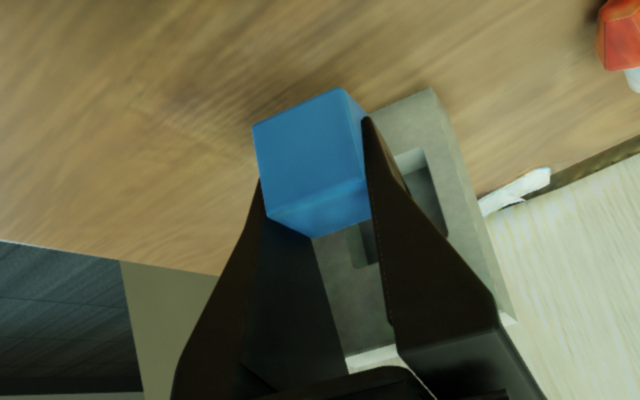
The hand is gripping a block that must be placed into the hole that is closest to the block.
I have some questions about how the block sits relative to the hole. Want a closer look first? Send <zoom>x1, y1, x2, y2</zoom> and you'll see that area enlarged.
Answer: <zoom>250, 60, 500, 310</zoom>
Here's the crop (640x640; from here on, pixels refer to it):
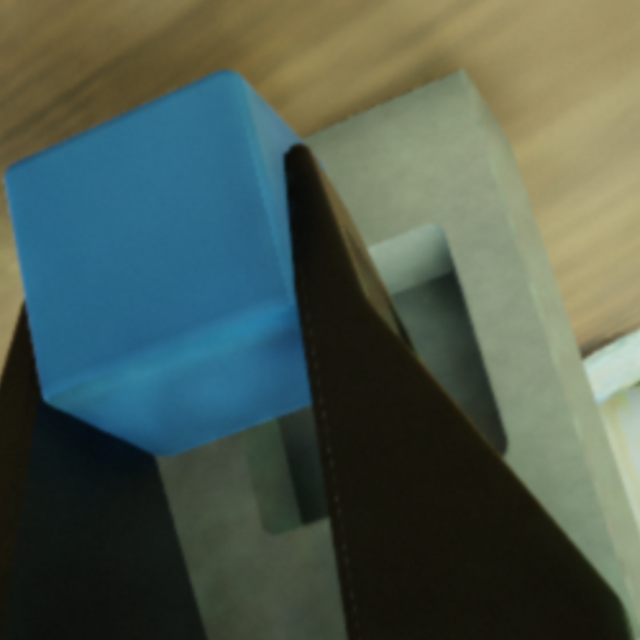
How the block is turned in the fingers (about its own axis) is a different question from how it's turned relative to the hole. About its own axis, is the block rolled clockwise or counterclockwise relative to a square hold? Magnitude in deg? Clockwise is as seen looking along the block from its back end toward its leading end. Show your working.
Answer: Across its leading end, its midline runs from (138, 352) to (354, 266)
Square in the fingers, that would run from (137, 350) to (354, 268)
So it's rolled about 1° counterclockwise
Final answer: counterclockwise, 1 degree
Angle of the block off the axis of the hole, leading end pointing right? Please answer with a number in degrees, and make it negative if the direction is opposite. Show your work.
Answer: Leading end at (243, 310)
20 mm back along its center line: (172, 255)
If it were straight, that would be at (170, 252)
The difference has a component of 1.8 px right
At about 8.05 px/mm, that's 1.8 / 8.05 = 0.2 mm
Its back end leans asin(0.2 / 20) = 1° that way, so its leading end points left
Final answer: -1
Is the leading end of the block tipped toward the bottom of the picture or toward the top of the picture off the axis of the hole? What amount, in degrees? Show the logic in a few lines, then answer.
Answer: Leading end at (243, 310)
20 mm back along its center line: (172, 255)
If it were straight, that would be at (170, 252)
The difference has a component of 3.5 px toward the bottom of the picture
At about 8.12 px/mm, that's 3.5 / 8.12 = 0.4 mm
Its back end leans asin(0.4 / 20) = 1° that way, so its leading end points toward the top of the picture
Final answer: up, 1 degree
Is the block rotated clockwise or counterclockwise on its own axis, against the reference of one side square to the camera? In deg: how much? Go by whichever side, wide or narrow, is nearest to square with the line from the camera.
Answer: clockwise, 35 degrees
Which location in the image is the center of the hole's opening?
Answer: (353, 377)
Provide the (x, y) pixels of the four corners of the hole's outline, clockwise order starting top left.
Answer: (213, 310), (440, 218), (512, 454), (264, 539)
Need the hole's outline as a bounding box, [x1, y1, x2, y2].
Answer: [213, 218, 512, 539]
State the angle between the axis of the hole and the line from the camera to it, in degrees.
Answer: 27 degrees
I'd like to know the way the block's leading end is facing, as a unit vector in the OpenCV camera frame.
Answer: [0.44, 0.28, 0.85]
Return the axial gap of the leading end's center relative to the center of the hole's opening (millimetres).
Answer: 29.2 mm
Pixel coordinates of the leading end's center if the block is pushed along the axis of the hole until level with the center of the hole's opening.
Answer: (329, 379)
